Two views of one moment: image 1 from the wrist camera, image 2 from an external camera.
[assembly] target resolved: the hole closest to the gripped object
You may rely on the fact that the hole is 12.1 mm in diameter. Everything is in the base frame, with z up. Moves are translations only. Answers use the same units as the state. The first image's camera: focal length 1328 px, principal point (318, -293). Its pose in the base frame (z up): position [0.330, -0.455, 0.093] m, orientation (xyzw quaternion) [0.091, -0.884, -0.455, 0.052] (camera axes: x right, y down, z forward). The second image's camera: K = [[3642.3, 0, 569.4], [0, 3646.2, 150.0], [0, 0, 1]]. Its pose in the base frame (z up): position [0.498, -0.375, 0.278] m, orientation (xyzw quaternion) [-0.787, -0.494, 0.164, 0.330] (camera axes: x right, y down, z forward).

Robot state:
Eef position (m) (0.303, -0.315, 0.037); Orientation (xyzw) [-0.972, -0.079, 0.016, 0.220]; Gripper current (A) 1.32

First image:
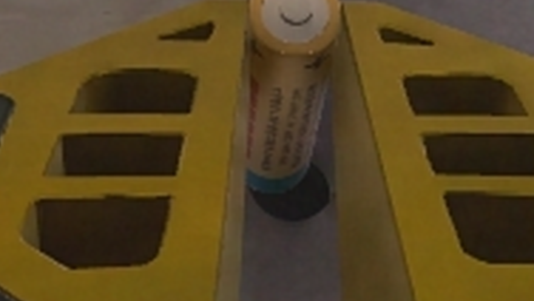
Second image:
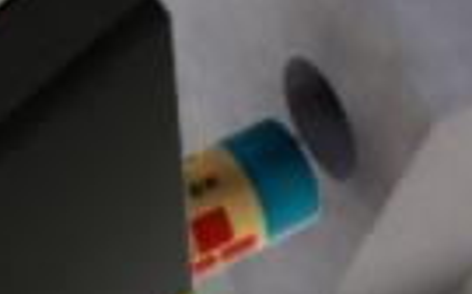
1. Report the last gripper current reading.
1.32 A
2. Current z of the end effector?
0.037
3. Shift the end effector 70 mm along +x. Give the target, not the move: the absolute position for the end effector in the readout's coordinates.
(0.373, -0.315, 0.037)
